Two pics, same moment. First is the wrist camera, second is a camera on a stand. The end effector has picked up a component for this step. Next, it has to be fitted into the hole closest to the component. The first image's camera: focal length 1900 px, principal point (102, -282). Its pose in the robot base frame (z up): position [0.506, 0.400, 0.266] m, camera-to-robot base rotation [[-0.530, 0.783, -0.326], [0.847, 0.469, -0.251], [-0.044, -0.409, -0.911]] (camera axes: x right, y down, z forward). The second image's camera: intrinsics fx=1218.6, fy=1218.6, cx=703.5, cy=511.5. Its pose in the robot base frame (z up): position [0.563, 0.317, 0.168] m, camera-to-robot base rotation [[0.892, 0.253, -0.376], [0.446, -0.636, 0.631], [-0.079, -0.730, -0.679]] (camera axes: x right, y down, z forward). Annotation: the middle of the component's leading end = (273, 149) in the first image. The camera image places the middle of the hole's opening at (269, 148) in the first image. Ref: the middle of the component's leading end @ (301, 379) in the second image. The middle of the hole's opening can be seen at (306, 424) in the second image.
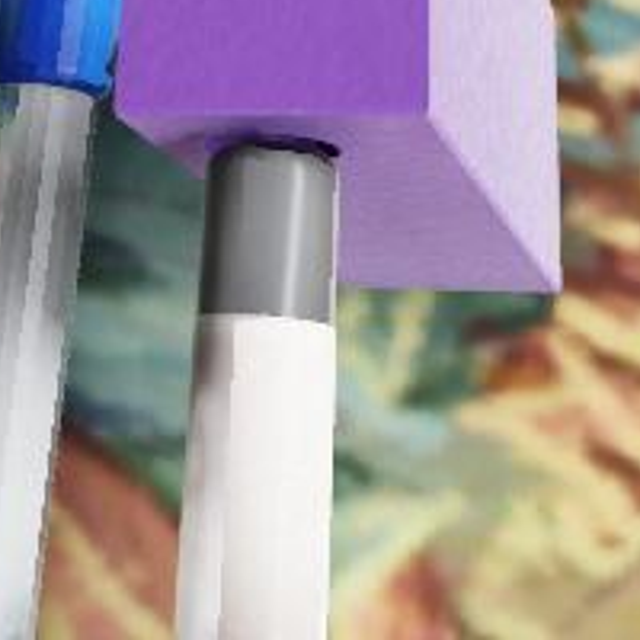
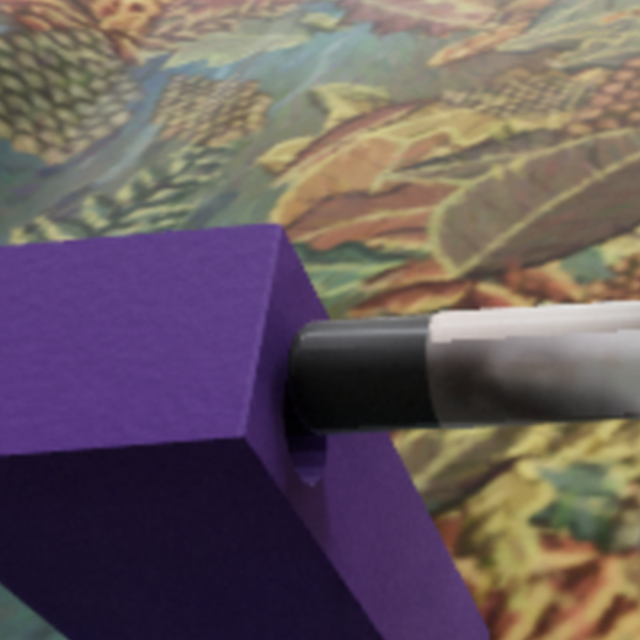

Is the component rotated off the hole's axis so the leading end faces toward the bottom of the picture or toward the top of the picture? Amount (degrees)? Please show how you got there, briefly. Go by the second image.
Leading end at (301, 379)
30 mm back along its center line: (582, 363)
If it were straight, that would be at (582, 357)
The difference has a component of 6.3 px toward the bottom of the picture
At about 9.58 px/mm, that's 6.3 / 9.58 = 0.7 mm
Its back end leans asin(0.7 / 30) = 1° that way, so its leading end points toward the top of the picture
Final answer: 1° up

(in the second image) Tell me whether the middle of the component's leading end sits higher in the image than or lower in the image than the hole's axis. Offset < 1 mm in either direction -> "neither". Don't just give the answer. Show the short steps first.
Leading end at (301, 379), hole at (306, 424)
Gap along the axis ≈ 1.3 mm
Pushed straight in, it lands at (289, 380)
Its miss has a component of 45.2 px toward the top of the picture
Scale that way ≈ 9.35 px/mm
Offset = 45.2 / 9.35 = 4.8 mm
Final answer: higher

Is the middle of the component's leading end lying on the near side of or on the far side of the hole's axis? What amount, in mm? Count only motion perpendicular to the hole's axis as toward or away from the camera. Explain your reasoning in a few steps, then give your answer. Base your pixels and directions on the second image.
The second image: leading end at (301, 379), hole at (306, 424)
The first image: leading end at (273, 149), hole at (269, 148)
Let g be the gap along the axis, d the offset away from the second image's camera, and s the offset downward in the second image
s ≈ -4.8 mm
In the second image it looks 0.0 mm out along the axis: 0.94 g + 0.34 d + 0.01 s = 0.0
In the first image it looks 0.3 mm across the axis (right is positive): 0.79 d - 0.61 s = 0.3
Solving: g = 1.3 mm, d = -3.3 mm
Final answer: 3.3 mm to the near side
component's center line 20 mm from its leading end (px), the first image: (261, 384)
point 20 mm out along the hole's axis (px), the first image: (261, 375)
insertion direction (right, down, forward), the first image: [0.07, -0.91, 0.41]
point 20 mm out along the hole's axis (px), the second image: (487, 410)
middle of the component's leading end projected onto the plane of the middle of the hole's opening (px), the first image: (273, 135)
